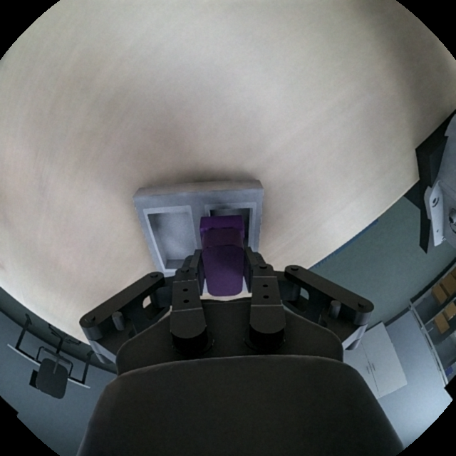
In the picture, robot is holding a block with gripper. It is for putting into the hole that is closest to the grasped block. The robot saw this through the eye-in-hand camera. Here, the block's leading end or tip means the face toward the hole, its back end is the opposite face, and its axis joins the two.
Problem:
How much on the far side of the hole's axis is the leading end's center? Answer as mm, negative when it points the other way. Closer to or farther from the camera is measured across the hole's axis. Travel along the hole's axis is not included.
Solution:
3
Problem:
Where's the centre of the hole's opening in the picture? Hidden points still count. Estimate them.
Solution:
[231, 241]
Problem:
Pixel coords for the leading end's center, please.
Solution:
[222, 245]
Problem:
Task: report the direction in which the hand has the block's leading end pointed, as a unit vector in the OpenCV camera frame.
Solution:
[-0.06, -0.61, 0.79]
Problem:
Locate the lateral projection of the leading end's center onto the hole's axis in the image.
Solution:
[231, 243]
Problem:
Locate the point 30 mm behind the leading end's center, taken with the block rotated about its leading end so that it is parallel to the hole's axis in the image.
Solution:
[223, 272]
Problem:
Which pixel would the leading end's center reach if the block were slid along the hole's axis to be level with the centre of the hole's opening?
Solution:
[222, 244]
